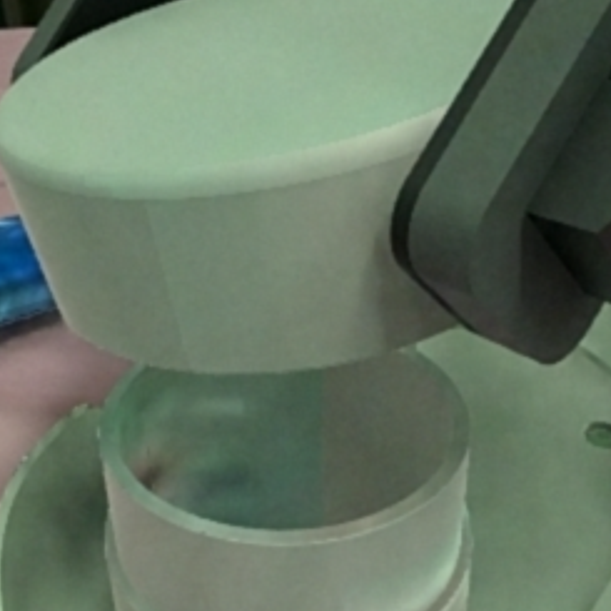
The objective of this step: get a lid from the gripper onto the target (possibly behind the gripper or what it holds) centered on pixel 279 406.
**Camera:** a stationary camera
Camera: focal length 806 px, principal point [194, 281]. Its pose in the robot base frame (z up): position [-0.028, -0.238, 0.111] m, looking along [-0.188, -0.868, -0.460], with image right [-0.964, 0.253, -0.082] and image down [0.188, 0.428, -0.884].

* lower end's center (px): [288, 212]
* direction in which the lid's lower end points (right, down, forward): [0.21, 0.82, 0.53]
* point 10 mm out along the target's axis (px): [276, 338]
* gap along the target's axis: 25.9 mm
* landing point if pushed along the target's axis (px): [294, 403]
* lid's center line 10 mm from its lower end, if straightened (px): [286, 124]
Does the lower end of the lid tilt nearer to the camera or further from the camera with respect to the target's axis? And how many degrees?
5.6° further
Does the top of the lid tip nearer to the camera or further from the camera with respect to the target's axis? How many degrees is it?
5.6° nearer
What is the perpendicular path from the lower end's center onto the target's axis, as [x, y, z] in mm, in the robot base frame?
[2.0, 0.0, 0.0]
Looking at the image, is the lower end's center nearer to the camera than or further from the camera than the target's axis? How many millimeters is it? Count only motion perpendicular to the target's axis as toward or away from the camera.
0.7 mm further
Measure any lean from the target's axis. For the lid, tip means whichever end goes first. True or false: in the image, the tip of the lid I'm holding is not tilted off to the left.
True
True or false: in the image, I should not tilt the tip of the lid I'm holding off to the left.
False
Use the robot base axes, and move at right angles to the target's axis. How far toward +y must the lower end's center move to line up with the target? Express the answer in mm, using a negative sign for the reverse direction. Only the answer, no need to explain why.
0.0
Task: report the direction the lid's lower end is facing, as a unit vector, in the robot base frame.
[-0.15, -0.05, -0.99]
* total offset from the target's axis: 2.0 mm
